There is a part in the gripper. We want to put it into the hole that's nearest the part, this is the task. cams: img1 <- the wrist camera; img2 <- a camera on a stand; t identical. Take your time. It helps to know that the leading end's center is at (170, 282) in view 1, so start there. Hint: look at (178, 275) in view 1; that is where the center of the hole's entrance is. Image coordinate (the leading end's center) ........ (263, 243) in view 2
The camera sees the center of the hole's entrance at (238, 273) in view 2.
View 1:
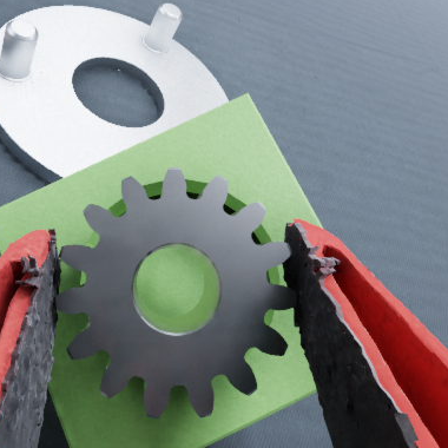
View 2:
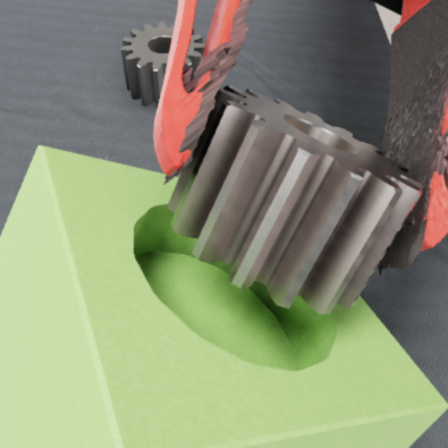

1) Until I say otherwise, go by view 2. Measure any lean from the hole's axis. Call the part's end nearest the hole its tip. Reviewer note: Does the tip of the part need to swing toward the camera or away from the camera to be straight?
The tip needs to swing 2° away from the camera.
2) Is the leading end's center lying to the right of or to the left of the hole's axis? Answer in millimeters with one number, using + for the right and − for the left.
0.8
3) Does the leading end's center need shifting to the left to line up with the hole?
Yes
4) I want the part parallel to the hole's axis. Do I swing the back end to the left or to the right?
Right
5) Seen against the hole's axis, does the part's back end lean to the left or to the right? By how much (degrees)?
6 deg left
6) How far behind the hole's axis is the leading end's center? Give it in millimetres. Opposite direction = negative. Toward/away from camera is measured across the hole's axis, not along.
2.3
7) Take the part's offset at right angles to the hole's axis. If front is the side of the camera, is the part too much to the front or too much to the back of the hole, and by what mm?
Too much to the back, 2.3 mm.
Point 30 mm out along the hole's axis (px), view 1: (174, 268)
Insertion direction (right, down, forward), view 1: [0.07, 0.25, 0.97]
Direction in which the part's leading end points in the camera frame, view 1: [-0.02, 0.19, 0.98]
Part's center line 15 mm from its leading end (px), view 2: (295, 181)
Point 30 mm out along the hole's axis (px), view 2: (317, 155)
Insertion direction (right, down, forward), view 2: [-0.49, 0.80, 0.35]
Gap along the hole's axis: 7.7 mm
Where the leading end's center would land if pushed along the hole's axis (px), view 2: (245, 271)
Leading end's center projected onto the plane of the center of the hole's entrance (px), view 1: (171, 283)
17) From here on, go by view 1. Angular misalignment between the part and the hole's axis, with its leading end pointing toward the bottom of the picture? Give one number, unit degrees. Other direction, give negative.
-4
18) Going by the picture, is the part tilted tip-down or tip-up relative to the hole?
tip-up
